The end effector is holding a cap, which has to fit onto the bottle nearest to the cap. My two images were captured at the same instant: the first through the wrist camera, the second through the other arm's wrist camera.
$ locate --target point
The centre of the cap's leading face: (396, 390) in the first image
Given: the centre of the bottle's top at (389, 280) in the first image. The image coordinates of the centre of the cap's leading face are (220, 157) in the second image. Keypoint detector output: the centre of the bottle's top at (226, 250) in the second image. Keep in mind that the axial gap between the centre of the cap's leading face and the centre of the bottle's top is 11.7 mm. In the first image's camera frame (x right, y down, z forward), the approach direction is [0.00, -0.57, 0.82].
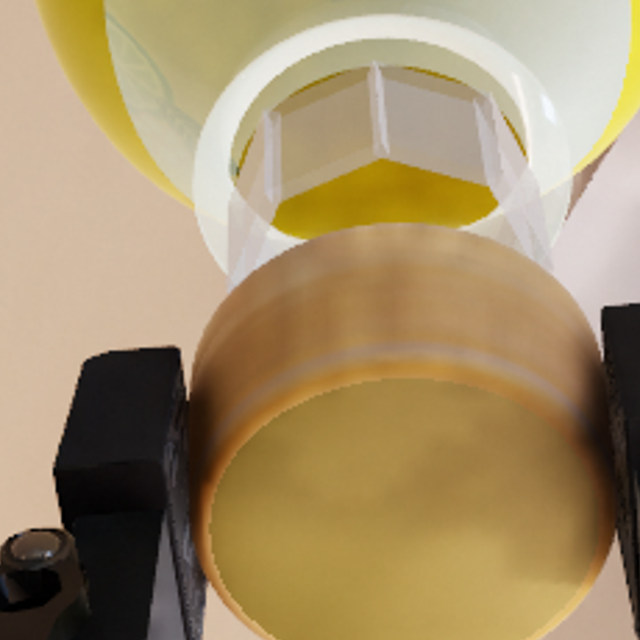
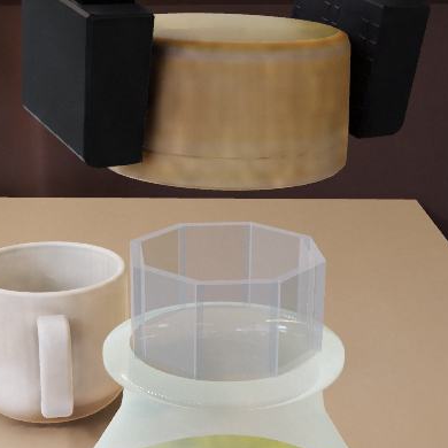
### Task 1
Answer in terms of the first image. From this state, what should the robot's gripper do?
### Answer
Move the cap 1.9 mm toward the camera. Then slide it straight on.
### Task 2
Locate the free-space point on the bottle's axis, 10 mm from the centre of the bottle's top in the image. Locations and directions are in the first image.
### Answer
(395, 356)
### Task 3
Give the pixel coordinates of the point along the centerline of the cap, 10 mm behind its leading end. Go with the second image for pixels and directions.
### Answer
(223, 78)
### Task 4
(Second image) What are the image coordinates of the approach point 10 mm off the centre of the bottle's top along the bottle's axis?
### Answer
(227, 174)
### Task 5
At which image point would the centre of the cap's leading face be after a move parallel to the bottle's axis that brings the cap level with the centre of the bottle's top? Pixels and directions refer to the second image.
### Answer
(219, 245)
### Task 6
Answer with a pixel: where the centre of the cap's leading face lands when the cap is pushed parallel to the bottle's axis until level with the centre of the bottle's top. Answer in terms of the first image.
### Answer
(389, 300)
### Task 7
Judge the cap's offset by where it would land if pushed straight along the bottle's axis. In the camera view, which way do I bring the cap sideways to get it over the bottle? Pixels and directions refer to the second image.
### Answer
To the right
